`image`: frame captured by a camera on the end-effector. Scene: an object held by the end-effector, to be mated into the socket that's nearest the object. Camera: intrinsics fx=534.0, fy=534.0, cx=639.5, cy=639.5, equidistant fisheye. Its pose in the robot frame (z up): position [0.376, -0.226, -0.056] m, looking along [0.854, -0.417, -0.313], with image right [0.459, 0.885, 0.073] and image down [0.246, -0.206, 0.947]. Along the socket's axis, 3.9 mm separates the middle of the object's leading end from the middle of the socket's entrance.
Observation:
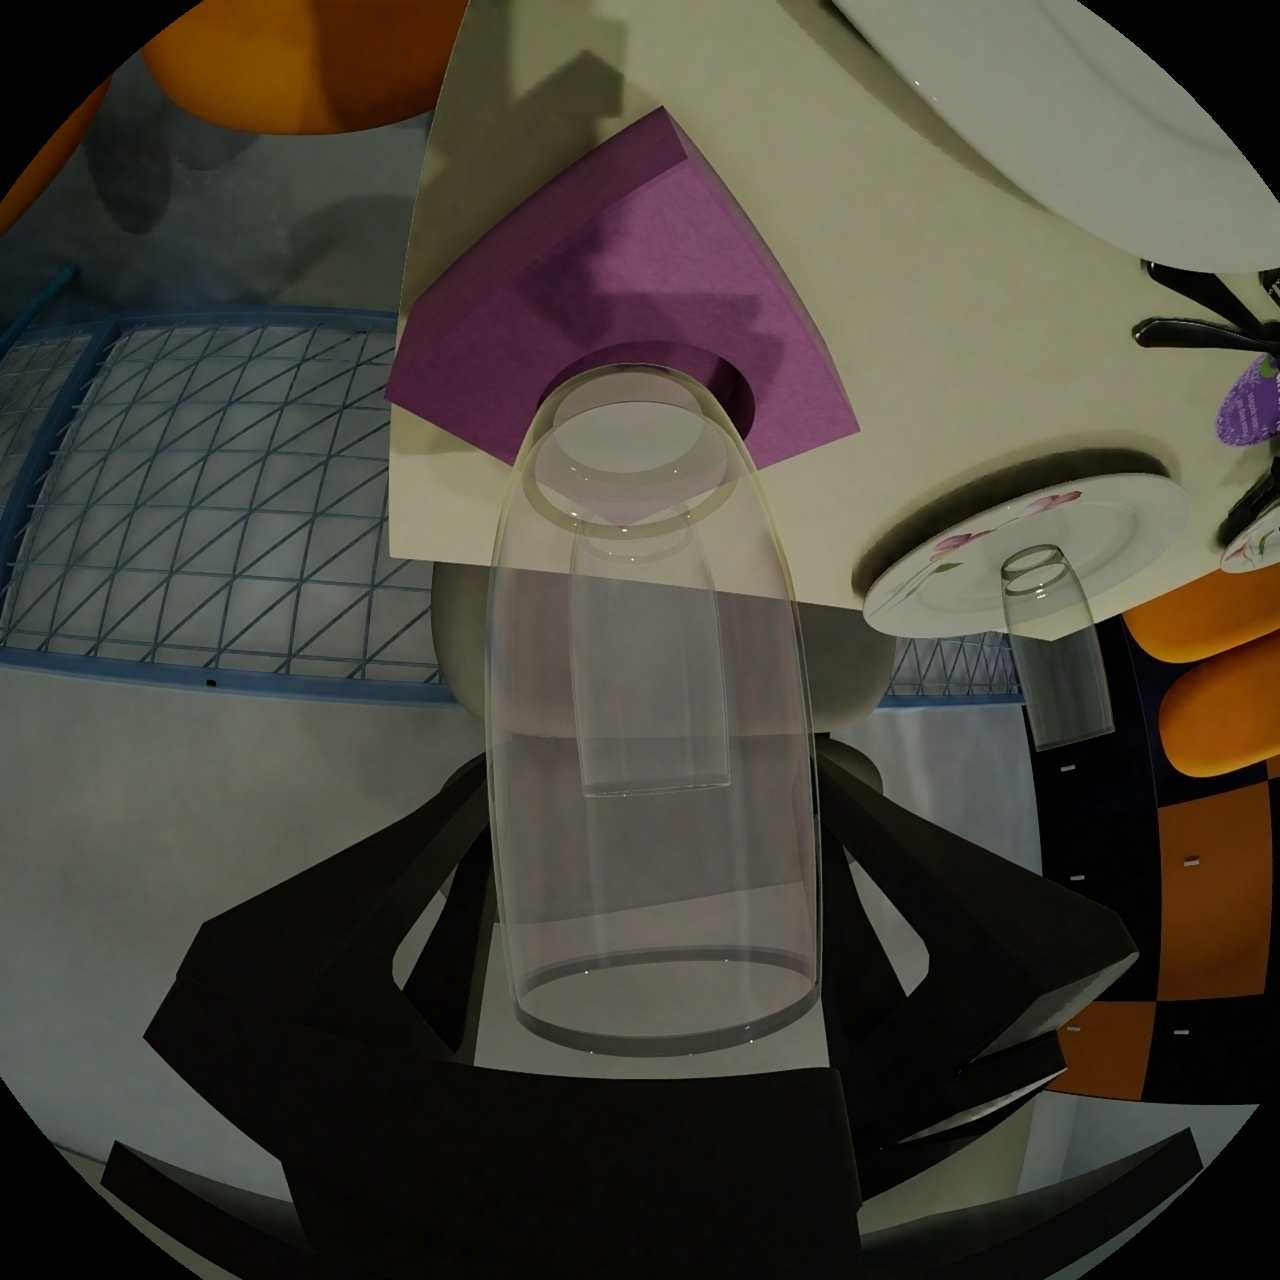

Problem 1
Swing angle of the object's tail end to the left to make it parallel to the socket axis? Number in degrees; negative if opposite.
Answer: 0
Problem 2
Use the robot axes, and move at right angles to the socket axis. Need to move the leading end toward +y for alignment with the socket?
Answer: yes
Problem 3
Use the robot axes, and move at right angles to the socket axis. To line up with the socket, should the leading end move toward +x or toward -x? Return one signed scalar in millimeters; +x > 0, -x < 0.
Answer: 5
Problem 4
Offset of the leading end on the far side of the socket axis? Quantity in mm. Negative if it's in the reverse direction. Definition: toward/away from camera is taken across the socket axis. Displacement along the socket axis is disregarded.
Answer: -3
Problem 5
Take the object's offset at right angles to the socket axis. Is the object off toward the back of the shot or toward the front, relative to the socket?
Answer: Toward the front
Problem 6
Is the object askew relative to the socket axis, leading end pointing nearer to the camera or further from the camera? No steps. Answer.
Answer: further
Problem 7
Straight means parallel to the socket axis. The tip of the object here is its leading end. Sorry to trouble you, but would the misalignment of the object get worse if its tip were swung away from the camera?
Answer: Yes
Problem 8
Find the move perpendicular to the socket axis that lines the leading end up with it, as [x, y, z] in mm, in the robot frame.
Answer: [5.2, 3.0, 0.0]
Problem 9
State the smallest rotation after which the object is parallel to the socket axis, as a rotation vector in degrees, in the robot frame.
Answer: [0, 2, 0]
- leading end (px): (628, 427)
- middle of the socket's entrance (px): (645, 423)
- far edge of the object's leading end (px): (634, 480)
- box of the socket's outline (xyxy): [534, 340, 754, 485]
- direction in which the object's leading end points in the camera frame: [-0.06, -0.94, 0.34]
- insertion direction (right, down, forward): [-0.07, -0.95, 0.31]
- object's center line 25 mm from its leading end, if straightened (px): (634, 503)
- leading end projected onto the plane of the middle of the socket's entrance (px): (627, 417)
